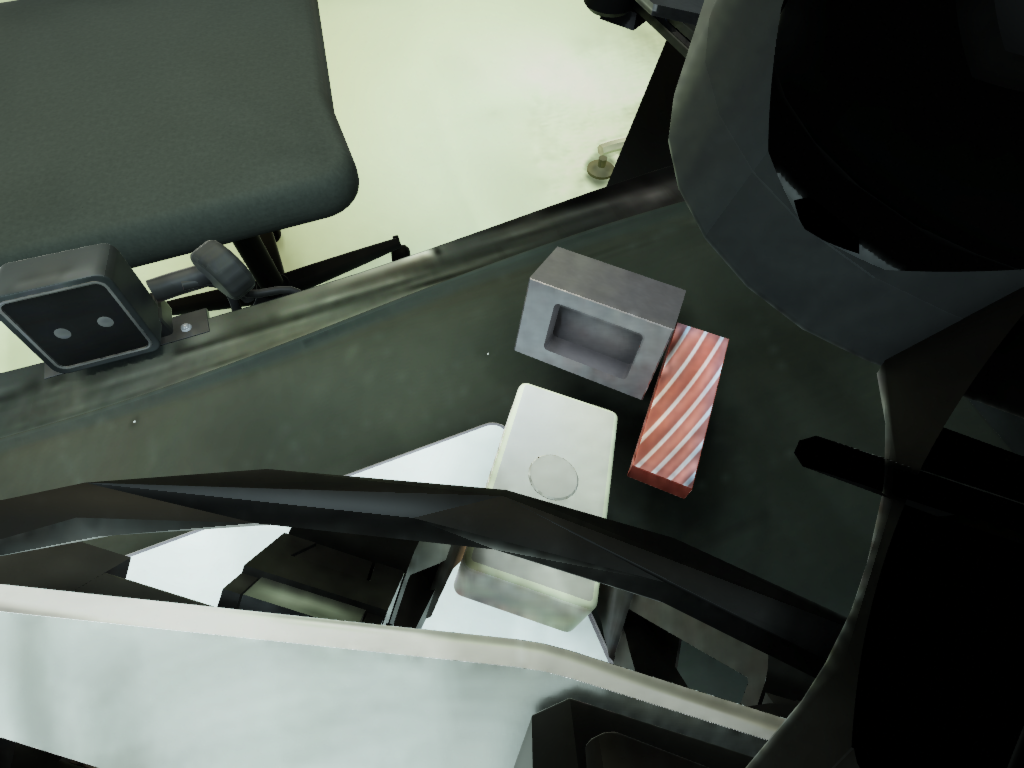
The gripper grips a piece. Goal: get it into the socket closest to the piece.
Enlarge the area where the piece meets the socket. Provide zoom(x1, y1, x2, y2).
zoom(360, 308, 820, 768)
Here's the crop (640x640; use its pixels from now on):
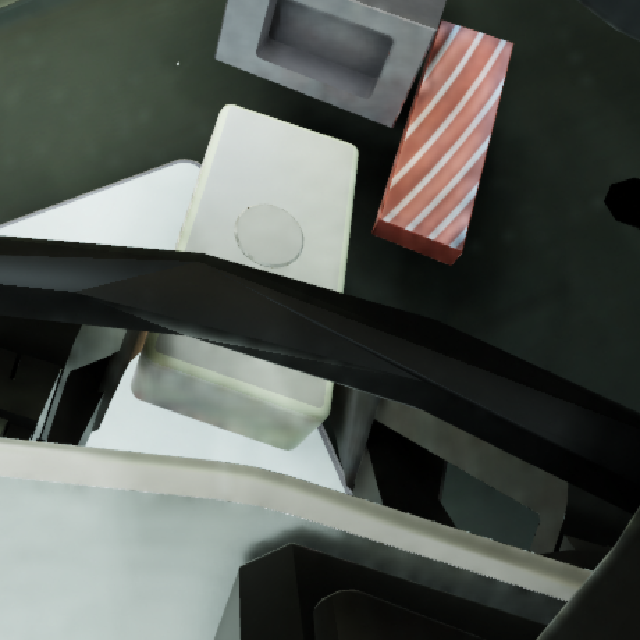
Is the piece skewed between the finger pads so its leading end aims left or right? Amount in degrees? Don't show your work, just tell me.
0.9 degrees right
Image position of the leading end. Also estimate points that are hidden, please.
[281, 147]
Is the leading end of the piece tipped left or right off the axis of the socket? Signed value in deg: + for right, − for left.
-10.4
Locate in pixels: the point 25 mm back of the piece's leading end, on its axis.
[263, 222]
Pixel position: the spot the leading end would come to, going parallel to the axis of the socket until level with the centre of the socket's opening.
[319, 74]
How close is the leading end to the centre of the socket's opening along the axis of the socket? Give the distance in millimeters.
37.4 mm
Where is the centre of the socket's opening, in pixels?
[321, 47]
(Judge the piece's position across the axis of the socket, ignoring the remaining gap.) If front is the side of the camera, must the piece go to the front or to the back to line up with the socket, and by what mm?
To the front, 9.2 mm.
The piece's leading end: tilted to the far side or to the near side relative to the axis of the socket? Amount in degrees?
6.3 degrees to the near side
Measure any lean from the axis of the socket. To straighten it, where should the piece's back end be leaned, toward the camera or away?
It should be leaned toward the camera.
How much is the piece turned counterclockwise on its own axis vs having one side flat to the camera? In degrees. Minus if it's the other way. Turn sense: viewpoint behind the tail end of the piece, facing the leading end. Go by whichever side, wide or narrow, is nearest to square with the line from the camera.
-7.8
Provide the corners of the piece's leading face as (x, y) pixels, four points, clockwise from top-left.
[228, 98], [360, 143], [330, 192], [209, 150]
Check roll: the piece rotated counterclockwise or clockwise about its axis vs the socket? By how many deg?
5.2 degrees clockwise
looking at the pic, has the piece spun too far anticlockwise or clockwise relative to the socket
clockwise
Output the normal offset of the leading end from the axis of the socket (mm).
9.7
